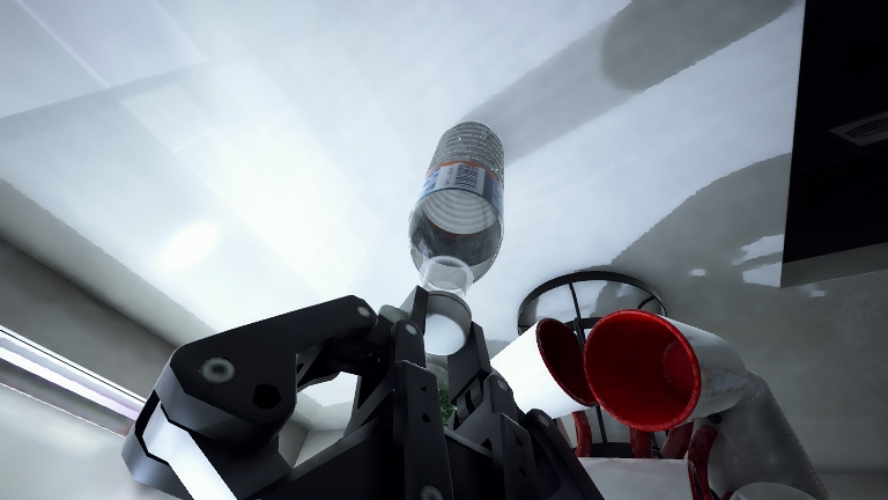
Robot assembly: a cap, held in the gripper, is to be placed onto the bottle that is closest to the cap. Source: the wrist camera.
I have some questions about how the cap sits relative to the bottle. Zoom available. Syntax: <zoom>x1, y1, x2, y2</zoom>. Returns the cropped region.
<zoom>380, 230, 520, 370</zoom>
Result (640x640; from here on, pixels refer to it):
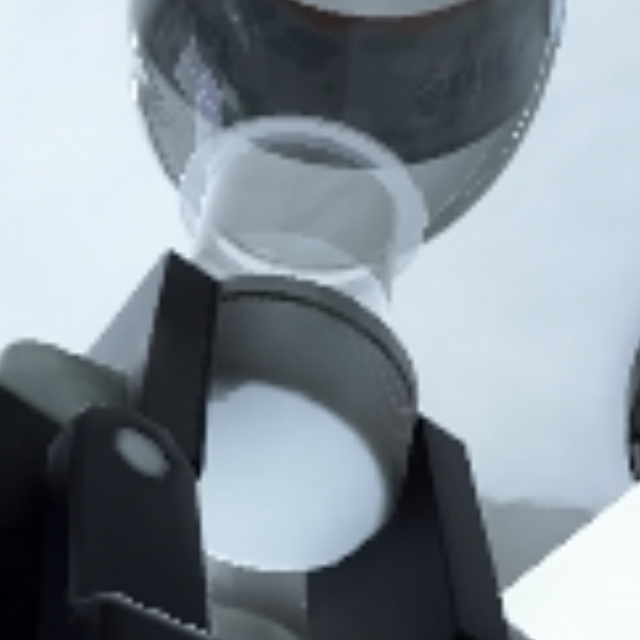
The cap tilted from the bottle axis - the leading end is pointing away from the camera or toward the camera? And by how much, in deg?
7 deg away
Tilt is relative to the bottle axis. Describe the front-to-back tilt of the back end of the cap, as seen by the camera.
Leaning toward the camera
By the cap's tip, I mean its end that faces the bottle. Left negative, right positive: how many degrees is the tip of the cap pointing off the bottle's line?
4°
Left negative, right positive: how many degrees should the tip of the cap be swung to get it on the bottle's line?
-4°
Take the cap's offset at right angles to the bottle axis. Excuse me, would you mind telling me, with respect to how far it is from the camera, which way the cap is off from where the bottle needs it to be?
Too near the camera
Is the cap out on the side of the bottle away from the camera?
No
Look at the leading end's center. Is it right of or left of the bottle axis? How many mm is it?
2 mm right
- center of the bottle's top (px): (300, 218)
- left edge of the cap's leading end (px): (151, 347)
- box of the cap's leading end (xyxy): [151, 273, 418, 477]
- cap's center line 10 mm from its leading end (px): (264, 445)
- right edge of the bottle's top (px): (424, 242)
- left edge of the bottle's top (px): (177, 194)
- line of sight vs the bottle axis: 46 deg
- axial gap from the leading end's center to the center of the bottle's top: 29 mm
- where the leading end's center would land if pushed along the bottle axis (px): (317, 198)
